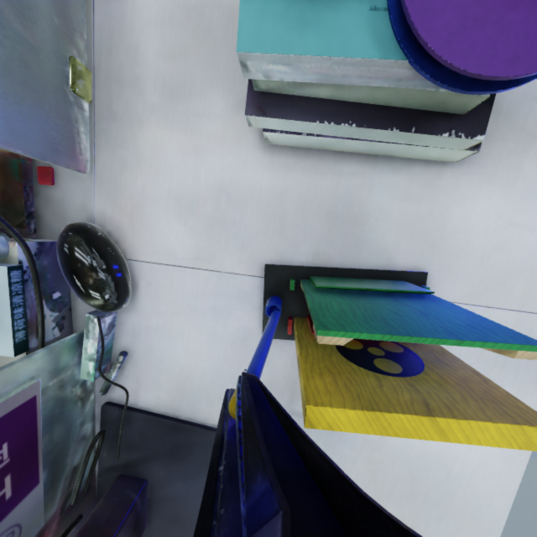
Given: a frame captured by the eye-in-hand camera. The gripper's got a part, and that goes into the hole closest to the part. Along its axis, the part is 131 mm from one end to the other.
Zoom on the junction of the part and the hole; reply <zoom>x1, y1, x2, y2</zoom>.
<zoom>220, 250, 320, 350</zoom>
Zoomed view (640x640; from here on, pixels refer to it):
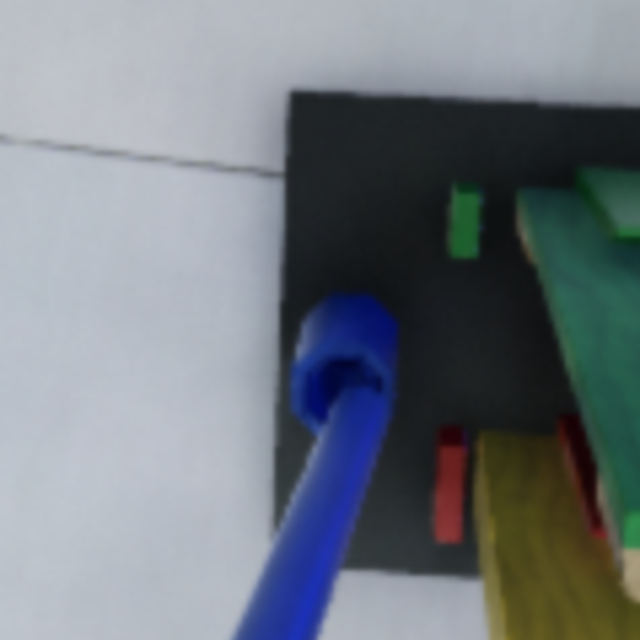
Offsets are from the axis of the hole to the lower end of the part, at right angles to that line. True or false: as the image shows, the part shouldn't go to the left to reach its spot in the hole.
False
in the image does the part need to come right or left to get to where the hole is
left
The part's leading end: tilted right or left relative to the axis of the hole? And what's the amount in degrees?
Right, 6 degrees
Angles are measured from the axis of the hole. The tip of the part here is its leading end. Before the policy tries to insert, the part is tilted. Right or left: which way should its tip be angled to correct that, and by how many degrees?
Left, 6 degrees
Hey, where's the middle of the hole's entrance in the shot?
(342, 392)
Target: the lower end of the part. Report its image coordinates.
(363, 405)
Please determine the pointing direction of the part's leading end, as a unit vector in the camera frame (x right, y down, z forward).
[0.18, -0.16, 0.97]
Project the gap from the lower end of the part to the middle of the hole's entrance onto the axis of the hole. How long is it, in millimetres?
Hard to tell at this size: probably 0 to 21 mm. A closer look would help.
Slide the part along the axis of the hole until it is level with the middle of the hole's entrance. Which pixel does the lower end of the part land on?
(364, 398)
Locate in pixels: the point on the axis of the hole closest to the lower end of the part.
(341, 399)
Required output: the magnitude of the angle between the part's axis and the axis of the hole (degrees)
6 degrees
